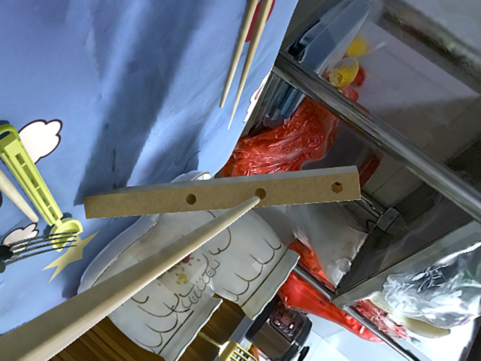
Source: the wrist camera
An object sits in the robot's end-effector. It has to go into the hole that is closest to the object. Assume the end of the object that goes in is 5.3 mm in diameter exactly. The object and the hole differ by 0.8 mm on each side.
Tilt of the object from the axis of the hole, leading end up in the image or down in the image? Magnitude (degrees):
1° up
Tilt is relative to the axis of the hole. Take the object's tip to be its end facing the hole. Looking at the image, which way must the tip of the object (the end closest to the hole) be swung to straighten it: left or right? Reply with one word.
left
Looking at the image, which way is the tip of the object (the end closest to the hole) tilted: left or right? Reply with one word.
right
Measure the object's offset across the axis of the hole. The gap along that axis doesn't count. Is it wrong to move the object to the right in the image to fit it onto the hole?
Yes
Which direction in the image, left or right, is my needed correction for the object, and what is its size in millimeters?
Left, 3.3 mm
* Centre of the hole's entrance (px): (260, 193)
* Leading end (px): (257, 199)
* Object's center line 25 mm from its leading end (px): (243, 207)
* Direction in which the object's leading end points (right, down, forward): [0.31, -0.13, 0.94]
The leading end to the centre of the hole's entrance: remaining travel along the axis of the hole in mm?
Hard to tell from nearly end-on: about 5 to 30 mm. A look from the side would help.
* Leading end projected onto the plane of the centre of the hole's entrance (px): (265, 193)
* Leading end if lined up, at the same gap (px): (251, 199)
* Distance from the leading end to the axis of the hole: 3.4 mm
